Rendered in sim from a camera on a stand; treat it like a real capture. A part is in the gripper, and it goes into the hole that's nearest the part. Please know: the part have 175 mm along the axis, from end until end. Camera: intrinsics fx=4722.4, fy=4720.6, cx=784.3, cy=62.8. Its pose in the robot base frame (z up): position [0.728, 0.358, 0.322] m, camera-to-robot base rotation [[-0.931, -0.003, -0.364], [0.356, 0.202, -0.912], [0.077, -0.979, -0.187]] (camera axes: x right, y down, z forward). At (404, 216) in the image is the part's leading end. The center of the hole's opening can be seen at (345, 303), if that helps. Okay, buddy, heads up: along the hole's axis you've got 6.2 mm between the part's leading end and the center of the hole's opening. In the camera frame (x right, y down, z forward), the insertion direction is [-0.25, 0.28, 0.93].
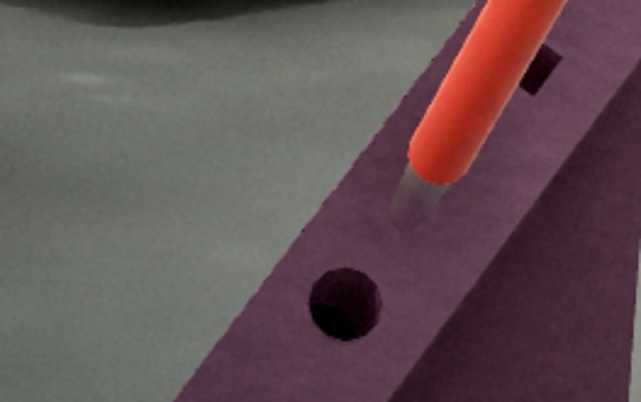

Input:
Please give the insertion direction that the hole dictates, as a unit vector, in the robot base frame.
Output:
[-0.11, -0.88, -0.46]
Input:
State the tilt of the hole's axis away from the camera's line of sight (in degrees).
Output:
16°
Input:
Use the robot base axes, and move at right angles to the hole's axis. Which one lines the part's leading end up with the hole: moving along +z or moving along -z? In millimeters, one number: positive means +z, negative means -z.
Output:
-6.4
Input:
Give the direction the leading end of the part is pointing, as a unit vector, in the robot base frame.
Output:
[-0.04, -0.80, -0.60]
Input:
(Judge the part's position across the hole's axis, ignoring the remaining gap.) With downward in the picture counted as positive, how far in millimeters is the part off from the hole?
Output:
-7.4 mm
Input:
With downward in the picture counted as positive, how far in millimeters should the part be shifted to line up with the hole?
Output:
+7.4 mm
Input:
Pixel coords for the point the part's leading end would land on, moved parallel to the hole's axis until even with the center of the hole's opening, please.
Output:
(393, 232)
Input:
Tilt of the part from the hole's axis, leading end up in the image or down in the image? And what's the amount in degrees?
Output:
down, 9°
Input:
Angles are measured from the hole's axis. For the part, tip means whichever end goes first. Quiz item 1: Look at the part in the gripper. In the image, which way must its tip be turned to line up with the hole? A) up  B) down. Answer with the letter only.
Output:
A
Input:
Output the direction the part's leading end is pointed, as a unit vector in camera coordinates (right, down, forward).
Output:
[-0.29, 0.43, 0.86]
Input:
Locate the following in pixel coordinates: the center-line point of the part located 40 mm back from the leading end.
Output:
(505, 37)
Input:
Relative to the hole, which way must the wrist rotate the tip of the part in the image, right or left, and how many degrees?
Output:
Right, 3 degrees
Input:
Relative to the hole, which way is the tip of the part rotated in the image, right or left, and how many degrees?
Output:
Left, 3 degrees
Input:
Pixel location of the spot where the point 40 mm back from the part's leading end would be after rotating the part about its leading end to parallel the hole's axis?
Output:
(484, 105)
